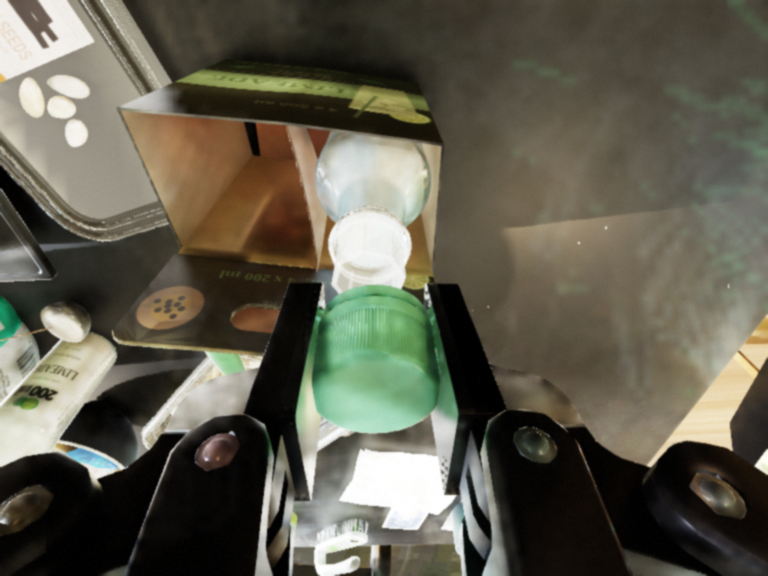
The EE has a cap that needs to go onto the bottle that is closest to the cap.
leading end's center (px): [374, 327]
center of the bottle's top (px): [368, 280]
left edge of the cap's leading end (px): [319, 326]
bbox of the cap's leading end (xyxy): [319, 283, 429, 363]
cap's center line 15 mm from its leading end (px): [375, 381]
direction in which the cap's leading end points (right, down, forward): [-0.03, -0.62, 0.79]
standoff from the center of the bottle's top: 23 mm
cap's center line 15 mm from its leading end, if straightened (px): [373, 381]
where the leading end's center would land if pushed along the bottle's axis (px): [376, 269]

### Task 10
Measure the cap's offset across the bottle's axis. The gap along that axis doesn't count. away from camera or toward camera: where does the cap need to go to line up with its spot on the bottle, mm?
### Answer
away from camera, 4 mm

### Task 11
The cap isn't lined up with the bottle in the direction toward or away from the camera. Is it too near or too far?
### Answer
Too near

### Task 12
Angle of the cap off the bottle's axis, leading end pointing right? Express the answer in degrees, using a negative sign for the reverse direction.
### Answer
-1
